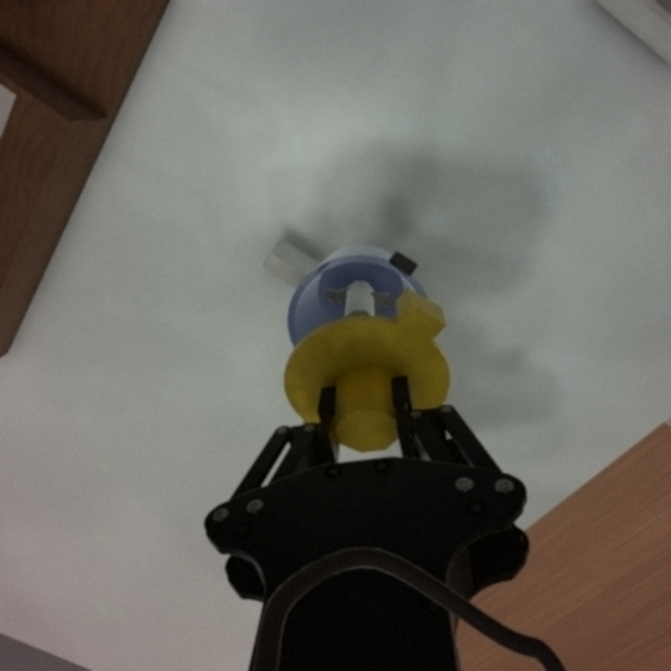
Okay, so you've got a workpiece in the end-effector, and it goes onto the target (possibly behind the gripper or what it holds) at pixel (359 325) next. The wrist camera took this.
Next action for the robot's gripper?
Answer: Swing the workpiece's tail end 12.3 deg toward the viewer, pivoting on its leading end. Move the workpiece 3.1 mm to the left and 10.1 mm toward the viewer. Then push it straight on.
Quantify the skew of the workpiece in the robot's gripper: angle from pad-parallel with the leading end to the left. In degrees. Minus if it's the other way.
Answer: 0.1
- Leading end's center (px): [365, 367]
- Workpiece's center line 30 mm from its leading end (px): [367, 419]
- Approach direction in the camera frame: [0.06, -0.44, 0.89]
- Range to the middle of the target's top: 22.2 cm
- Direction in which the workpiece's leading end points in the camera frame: [0.03, -0.62, 0.78]
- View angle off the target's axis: 25.2 deg
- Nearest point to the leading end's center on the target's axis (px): [358, 346]
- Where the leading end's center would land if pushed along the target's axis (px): [365, 345]
